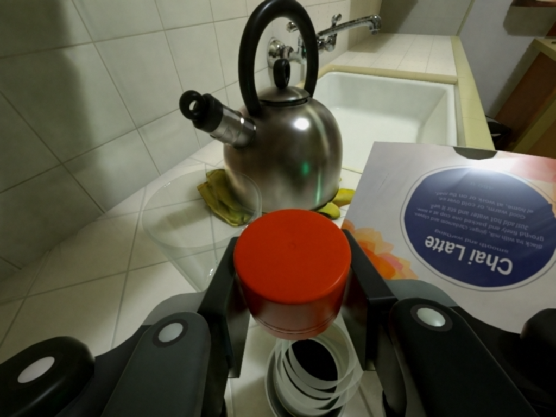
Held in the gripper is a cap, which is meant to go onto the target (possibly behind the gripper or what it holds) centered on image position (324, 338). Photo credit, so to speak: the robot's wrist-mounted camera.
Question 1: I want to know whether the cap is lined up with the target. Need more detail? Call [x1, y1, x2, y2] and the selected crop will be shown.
[160, 117, 460, 417]
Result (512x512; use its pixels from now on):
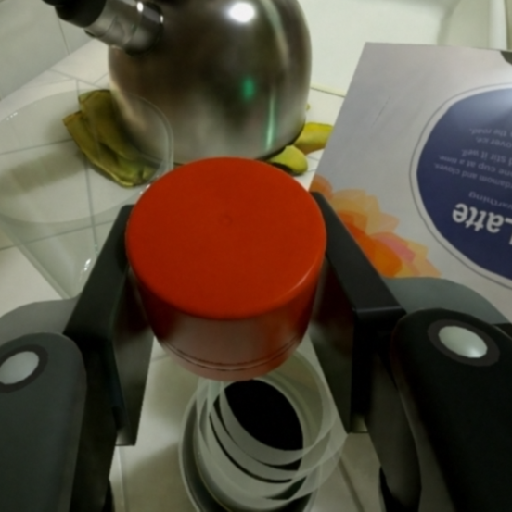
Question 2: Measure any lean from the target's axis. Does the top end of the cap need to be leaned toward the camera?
Yes
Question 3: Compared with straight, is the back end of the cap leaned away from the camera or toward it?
Away from the camera
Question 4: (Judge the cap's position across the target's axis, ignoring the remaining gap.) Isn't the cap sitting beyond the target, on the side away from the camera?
Yes
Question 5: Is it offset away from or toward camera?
Away
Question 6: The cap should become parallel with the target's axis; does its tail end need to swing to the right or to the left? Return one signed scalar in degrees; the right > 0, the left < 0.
4.4
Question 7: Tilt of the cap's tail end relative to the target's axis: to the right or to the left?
Left
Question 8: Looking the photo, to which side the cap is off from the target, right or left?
Left
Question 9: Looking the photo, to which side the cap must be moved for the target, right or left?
Right
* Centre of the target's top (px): (280, 378)
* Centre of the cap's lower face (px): (227, 292)
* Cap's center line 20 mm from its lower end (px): (223, 229)
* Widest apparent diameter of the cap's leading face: 163 px
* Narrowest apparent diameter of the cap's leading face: 154 px
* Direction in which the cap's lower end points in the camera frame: [0.08, 0.75, 0.66]
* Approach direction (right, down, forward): [0.02, 0.71, 0.71]
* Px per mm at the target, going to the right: 5.8
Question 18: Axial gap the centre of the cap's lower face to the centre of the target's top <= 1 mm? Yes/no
No
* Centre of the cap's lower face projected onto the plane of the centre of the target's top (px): (226, 305)
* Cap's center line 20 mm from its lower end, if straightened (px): (231, 236)
